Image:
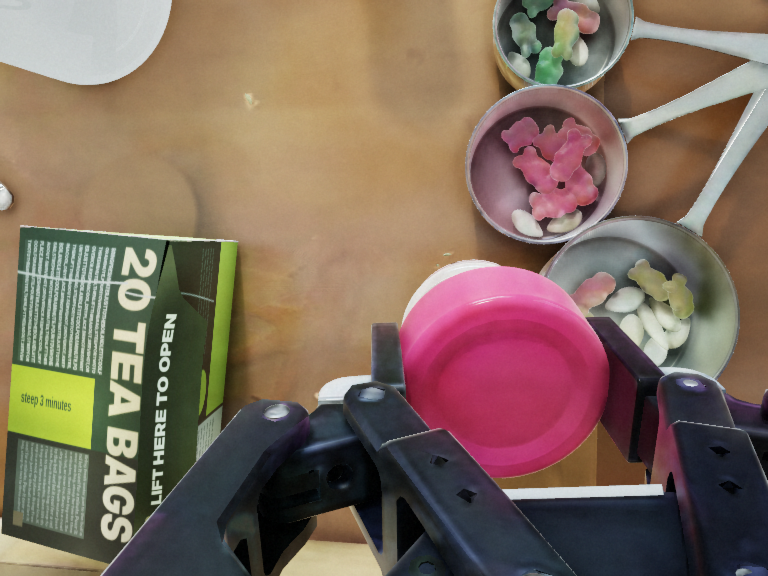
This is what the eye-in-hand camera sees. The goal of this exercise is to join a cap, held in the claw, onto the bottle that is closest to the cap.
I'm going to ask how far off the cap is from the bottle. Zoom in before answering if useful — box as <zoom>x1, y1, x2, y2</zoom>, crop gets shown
<zoom>340, 240, 630, 530</zoom>
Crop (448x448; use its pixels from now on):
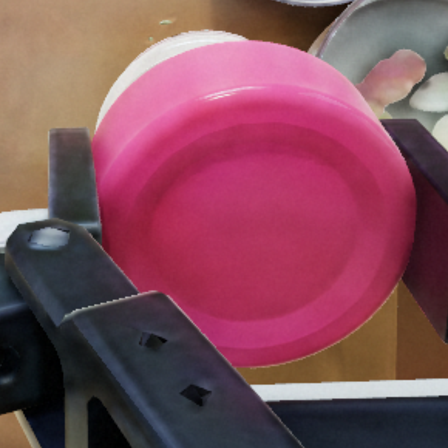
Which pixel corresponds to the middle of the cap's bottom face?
[233, 180]
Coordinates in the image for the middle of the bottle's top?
[207, 151]
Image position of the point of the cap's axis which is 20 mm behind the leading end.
[255, 241]
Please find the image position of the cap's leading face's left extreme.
[84, 186]
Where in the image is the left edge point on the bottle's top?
[97, 149]
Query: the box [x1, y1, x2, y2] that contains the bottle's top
[98, 41, 320, 260]
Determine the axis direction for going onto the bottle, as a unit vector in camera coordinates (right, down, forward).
[0.13, -0.04, 0.99]
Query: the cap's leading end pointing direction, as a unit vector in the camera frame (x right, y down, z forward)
[-0.01, -0.37, 0.93]
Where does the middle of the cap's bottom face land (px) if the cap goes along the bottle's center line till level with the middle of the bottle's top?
[225, 151]
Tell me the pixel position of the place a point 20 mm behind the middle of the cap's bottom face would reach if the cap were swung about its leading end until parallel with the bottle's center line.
[238, 200]
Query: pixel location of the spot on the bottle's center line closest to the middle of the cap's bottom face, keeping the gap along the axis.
[211, 180]
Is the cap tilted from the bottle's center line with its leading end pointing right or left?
Left
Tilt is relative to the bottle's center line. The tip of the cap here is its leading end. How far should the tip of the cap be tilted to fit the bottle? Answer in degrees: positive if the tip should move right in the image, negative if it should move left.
+8°
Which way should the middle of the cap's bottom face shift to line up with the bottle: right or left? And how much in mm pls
Left, 3.9 mm
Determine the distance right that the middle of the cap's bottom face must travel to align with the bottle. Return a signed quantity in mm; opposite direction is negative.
-3.9
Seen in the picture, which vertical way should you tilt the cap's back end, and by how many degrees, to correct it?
Up, 19°
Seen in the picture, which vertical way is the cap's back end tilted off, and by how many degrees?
Down, 19°
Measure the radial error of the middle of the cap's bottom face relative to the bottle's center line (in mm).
3.9 mm
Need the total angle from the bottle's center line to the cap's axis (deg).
21°
